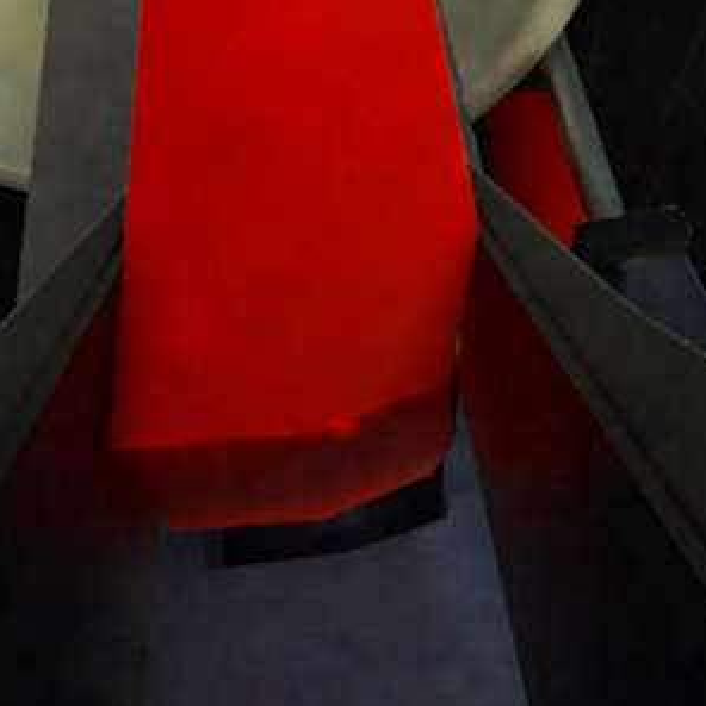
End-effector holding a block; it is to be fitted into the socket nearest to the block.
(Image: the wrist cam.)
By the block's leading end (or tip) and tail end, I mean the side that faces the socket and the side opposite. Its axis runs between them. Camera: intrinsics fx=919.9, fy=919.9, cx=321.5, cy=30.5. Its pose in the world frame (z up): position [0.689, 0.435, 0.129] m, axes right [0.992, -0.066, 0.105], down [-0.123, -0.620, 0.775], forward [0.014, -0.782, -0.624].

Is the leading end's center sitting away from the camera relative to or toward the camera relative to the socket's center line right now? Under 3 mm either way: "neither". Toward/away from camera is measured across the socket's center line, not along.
neither
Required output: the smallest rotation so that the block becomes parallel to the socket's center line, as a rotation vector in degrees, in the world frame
[0, 0, 1]
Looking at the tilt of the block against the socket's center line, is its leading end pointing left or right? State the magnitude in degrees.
Left, 1°
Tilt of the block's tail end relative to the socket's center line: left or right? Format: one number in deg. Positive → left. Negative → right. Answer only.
-1
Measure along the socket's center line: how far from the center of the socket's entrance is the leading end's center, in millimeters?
22.0 mm
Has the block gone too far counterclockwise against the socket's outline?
No
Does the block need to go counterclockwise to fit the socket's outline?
Yes
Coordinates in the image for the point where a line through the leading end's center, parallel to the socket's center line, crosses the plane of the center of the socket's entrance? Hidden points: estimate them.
(315, 310)
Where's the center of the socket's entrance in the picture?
(316, 296)
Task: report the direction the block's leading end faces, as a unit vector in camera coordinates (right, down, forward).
[0.03, 0.63, 0.78]
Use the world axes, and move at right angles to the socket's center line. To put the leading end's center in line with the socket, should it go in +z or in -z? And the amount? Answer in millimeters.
-z, 1.9 mm
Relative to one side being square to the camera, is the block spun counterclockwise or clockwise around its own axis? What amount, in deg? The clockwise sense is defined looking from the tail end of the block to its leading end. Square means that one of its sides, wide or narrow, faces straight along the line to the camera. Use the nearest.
Clockwise, 2°
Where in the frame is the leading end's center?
(306, 236)
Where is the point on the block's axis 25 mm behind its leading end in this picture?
(294, 116)
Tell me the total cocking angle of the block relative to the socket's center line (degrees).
1°
